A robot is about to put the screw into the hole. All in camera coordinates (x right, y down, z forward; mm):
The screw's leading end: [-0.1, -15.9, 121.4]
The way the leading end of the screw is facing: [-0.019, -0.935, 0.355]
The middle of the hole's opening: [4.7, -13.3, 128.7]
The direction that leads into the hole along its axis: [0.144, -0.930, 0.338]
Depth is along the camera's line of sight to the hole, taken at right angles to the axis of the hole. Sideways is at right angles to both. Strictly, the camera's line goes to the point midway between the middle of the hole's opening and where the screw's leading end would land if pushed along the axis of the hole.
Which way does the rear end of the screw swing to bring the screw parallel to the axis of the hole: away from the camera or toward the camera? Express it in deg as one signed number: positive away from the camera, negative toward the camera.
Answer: 1

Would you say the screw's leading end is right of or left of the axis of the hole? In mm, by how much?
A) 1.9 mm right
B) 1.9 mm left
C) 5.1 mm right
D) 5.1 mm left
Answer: D

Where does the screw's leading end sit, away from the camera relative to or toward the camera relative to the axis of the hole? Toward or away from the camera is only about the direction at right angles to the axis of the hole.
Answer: toward

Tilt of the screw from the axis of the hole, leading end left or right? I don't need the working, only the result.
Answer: left
